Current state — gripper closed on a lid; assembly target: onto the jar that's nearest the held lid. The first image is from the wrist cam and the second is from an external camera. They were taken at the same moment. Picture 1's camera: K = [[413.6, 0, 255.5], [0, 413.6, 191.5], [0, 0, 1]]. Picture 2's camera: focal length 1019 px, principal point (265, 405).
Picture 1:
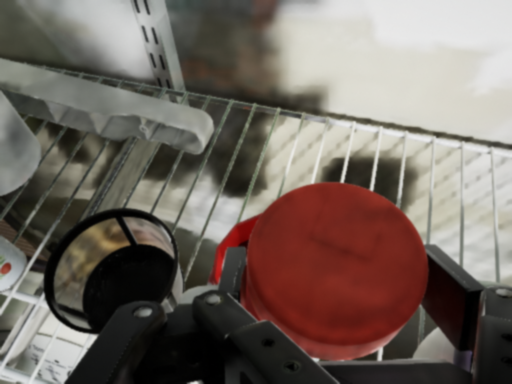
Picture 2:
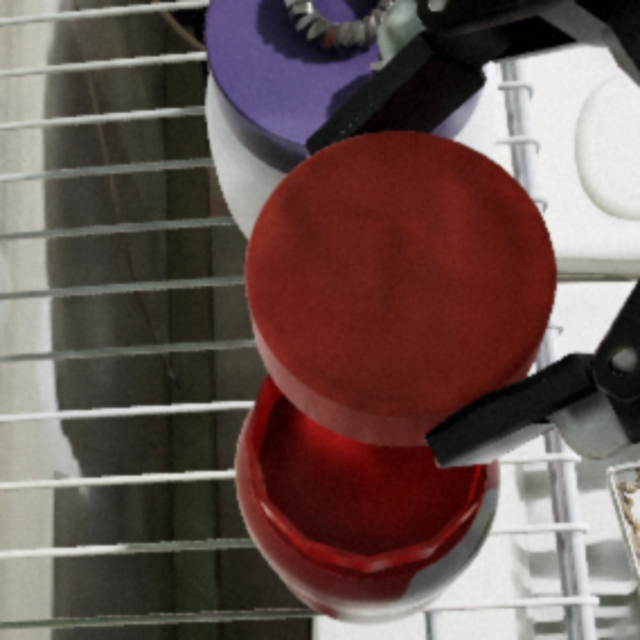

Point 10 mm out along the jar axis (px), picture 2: (368, 426)
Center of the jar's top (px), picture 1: (275, 265)
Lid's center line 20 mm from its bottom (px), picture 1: (335, 255)
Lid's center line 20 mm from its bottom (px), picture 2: (399, 270)
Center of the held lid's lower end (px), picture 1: (328, 276)
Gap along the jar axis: 20.2 mm
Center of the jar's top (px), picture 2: (367, 437)
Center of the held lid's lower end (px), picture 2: (395, 308)
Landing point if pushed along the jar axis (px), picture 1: (323, 294)
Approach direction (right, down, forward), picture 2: [0.08, 0.29, 0.95]
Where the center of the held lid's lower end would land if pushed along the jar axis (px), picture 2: (392, 340)
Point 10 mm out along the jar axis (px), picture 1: (275, 256)

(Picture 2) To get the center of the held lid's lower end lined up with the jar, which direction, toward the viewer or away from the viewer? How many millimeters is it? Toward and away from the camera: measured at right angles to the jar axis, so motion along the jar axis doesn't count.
Toward, 24.7 mm

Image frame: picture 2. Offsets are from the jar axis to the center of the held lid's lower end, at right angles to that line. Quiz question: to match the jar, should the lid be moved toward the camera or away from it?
Toward it
